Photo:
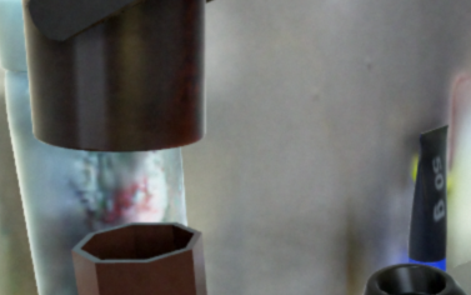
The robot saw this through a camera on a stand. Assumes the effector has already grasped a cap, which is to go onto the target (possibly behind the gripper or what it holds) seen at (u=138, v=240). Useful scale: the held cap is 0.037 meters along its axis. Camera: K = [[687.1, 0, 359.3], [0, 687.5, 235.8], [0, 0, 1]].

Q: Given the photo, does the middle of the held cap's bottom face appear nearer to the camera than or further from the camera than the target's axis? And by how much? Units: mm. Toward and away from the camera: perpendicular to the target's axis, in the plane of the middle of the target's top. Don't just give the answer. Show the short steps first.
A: Bottom at (123, 134), target at (138, 240)
Gap along the axis ≈ 21.2 mm
Pushed straight on, it lands at (135, 245)
Its miss has a component of 4.2 px nearer to the camera
Scale that way ≈ 1.73 px/mm
Offset = 4.2 / 1.73 = 2.4 mm
So: 2.4 mm nearer
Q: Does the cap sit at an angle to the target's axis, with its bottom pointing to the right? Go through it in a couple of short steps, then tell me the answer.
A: Bottom at (123, 134)
20 mm back along its center line: (116, 17)
If it were straight, that would be at (109, 16)
The difference has a component of 7.2 px to the right
At about 6.25 px/mm, that's 7.2 / 6.25 = 1.2 mm
Its top leans asin(1.2 / 20) = 3° that way, so its bottom points to the left
So: no
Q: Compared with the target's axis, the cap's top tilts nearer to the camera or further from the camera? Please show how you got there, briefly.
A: If it were straight, the cap would be seen about 79° from end-on
It's seen about 78° from end-on
Its top leans 79 - 78 = 1° nearer to the camera, so its bottom points further from the camera
So: nearer
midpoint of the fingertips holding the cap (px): (78, 17)
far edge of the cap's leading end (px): (121, 118)
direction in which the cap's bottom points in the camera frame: [-0.06, 0.94, 0.34]
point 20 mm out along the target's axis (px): (127, 138)
